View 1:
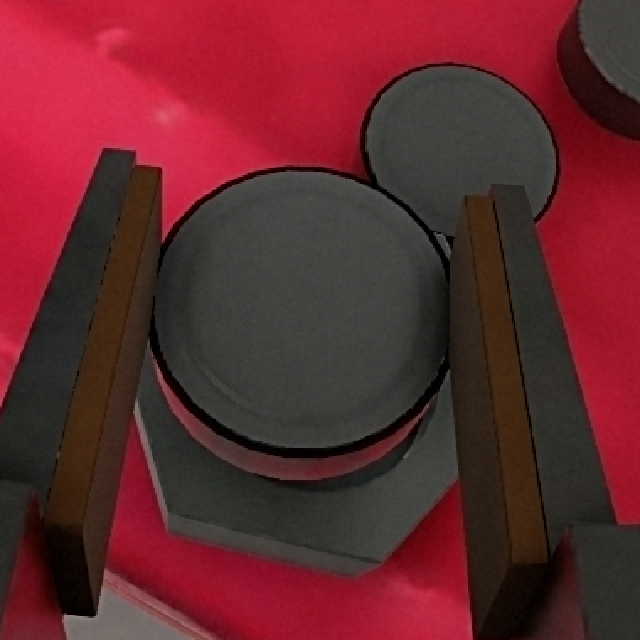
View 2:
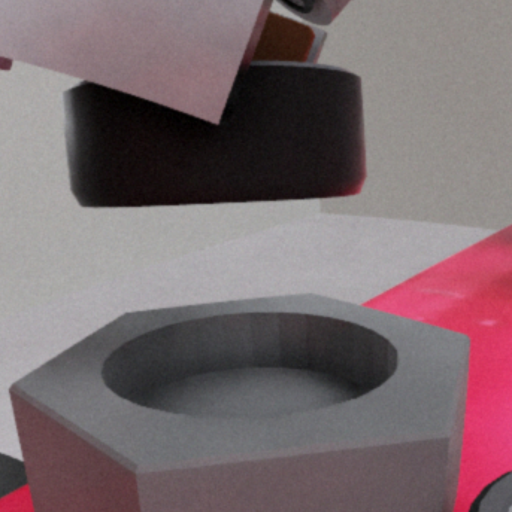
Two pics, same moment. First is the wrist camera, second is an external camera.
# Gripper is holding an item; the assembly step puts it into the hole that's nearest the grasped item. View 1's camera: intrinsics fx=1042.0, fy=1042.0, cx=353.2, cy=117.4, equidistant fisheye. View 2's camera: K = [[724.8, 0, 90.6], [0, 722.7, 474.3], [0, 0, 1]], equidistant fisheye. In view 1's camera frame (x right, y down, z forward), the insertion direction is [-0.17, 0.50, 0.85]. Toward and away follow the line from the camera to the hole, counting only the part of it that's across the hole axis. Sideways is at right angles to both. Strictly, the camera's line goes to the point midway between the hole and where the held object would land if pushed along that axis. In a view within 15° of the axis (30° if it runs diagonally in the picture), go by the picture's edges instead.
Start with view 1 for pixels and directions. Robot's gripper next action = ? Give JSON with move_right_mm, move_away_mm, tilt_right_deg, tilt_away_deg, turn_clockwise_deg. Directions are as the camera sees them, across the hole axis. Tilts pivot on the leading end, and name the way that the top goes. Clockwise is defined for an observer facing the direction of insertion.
{"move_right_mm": 3.4, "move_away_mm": 4.5, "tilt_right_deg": 4, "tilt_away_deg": 1, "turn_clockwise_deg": 0}
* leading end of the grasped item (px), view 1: [297, 343]
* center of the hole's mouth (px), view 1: [316, 366]
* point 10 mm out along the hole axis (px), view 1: [327, 345]
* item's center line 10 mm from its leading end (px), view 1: [302, 315]
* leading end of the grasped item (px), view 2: [219, 194]
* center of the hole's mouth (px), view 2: [249, 354]
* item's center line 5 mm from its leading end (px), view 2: [216, 153]
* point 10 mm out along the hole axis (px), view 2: [243, 273]
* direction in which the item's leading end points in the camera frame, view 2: [0.10, 0.91, 0.41]
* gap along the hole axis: 1.9 cm
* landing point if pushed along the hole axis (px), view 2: [232, 341]
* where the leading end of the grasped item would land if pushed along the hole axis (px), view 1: [280, 383]
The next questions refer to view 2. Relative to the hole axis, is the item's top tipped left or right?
right
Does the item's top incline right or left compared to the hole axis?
right
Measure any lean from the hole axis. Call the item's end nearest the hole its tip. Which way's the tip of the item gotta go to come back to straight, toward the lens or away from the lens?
Away
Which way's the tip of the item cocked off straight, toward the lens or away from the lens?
Toward
